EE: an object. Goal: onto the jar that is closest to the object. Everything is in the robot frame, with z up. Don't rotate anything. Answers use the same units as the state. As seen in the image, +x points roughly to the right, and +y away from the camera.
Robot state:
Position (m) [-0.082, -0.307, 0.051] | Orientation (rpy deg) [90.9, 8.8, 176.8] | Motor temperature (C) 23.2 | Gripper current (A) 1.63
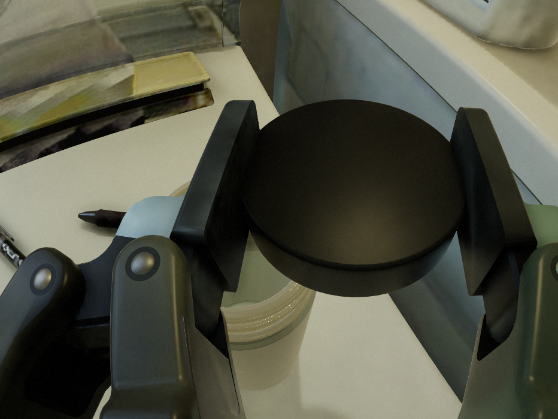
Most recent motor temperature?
23.2 C

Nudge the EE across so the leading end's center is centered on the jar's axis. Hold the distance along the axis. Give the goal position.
[-0.111, -0.315, 0.051]

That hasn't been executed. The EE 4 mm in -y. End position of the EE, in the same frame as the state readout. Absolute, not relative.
[-0.082, -0.311, 0.051]
